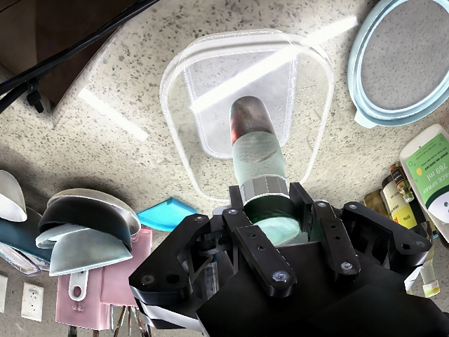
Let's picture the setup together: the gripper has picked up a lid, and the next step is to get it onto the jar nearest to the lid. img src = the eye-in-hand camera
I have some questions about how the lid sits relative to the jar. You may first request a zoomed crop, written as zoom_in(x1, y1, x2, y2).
zoom_in(230, 160, 330, 260)
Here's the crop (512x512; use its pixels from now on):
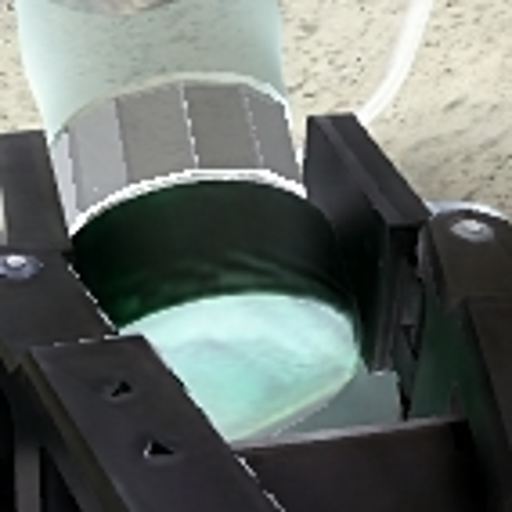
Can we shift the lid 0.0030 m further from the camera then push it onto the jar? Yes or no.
No. Swing the lid's back end 12° further from the camera, pivoting on its leading end. Then make that move, and push it straight on.
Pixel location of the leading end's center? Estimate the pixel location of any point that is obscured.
(192, 276)
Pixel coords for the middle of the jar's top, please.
(187, 230)
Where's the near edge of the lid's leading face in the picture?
(174, 180)
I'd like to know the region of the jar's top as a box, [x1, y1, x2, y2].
[65, 167, 309, 283]
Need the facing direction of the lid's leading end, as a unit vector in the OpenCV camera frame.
[-0.04, -0.67, 0.74]
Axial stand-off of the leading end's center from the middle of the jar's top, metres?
0.0085 m
